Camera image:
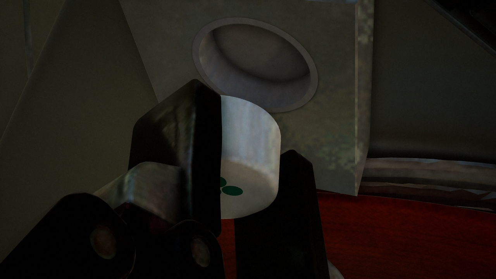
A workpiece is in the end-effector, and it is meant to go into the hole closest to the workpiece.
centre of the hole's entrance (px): (253, 68)
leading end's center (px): (220, 131)
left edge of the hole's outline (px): (199, 45)
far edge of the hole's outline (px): (239, 101)
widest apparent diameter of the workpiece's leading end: 121 px
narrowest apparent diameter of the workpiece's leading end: 71 px
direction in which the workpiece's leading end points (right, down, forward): [0.06, -0.81, 0.58]
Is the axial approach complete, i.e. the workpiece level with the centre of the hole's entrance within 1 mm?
no
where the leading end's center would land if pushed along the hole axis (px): (245, 73)
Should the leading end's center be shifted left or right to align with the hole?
right
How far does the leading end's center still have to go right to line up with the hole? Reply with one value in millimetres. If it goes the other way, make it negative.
+1
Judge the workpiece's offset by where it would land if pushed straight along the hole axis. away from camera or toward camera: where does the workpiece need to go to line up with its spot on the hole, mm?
toward camera, 3 mm
